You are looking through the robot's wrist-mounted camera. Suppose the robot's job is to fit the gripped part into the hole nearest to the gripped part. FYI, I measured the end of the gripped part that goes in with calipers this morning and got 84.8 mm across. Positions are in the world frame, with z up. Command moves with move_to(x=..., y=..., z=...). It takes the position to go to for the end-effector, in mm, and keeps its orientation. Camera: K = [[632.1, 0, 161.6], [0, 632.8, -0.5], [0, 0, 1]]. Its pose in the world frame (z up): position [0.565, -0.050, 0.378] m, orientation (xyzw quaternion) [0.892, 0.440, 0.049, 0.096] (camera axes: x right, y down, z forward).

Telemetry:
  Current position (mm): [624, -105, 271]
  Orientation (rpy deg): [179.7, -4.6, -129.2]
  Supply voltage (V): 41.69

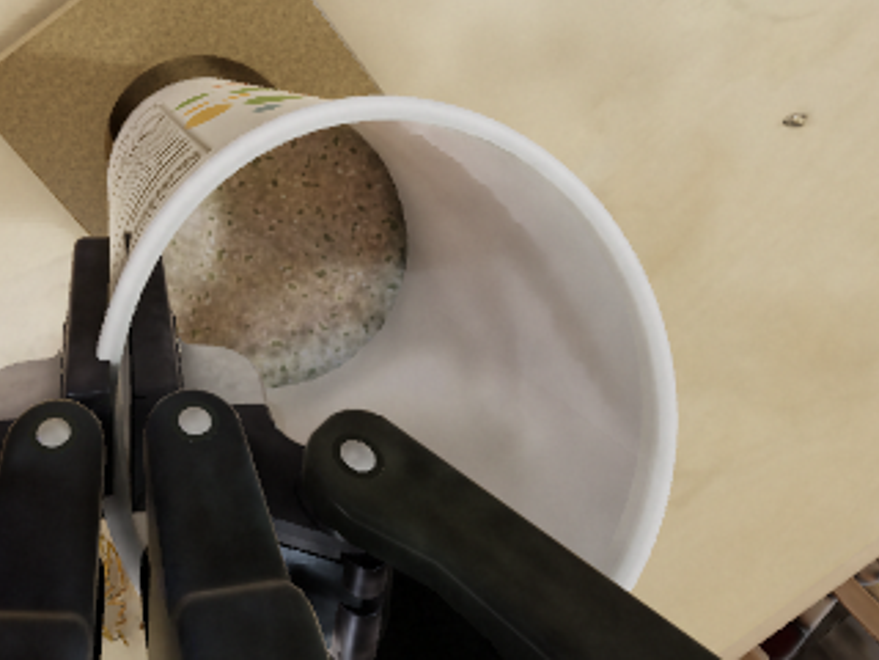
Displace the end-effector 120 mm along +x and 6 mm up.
move_to(x=744, y=-105, z=277)
